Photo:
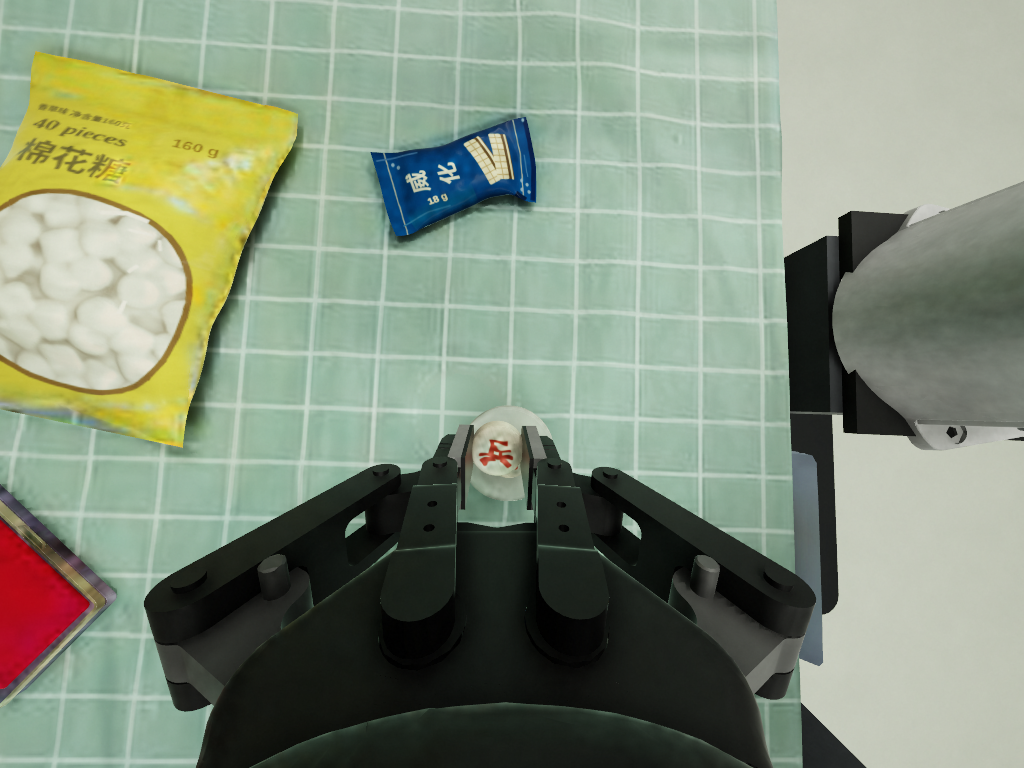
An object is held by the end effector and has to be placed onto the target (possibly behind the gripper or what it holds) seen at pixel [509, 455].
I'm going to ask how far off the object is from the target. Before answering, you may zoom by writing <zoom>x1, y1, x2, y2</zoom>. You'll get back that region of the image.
<zoom>440, 350, 590, 500</zoom>
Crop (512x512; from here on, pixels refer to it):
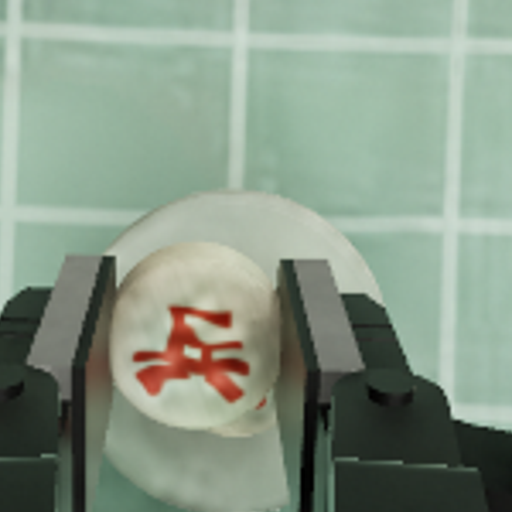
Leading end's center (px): (195, 320)
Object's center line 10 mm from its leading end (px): (195, 348)
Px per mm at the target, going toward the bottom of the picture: 6.3
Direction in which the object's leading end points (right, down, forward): [-0.04, -0.20, 0.98]
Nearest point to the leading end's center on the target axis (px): (240, 379)
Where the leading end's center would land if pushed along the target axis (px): (196, 306)
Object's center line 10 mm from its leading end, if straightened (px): (195, 329)
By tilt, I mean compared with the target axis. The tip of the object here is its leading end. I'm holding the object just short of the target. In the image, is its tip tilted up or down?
Up
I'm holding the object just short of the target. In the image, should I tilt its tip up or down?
Down
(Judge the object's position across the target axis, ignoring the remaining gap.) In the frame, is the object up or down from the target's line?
It's up from the line in the frame.
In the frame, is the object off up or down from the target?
up
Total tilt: 15.5°
